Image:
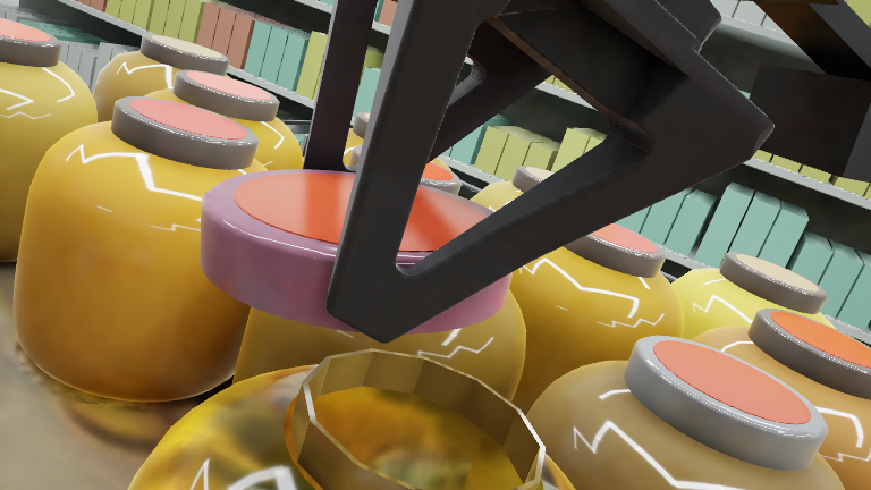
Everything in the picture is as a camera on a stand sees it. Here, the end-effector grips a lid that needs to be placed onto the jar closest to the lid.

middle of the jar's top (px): [426, 415]
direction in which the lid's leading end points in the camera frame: [-0.16, 0.94, 0.30]
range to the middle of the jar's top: 18.3 cm
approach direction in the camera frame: [-0.31, 0.91, 0.29]
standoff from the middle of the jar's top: 29.5 mm
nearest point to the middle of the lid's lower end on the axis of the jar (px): [464, 309]
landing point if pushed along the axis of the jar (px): [325, 372]
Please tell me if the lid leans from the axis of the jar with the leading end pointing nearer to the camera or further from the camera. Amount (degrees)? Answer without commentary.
1° further
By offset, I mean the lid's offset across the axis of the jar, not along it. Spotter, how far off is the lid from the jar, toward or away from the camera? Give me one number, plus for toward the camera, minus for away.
-4.0 mm
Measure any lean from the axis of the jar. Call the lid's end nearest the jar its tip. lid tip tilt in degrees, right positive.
9
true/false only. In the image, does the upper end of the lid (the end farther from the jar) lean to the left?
true
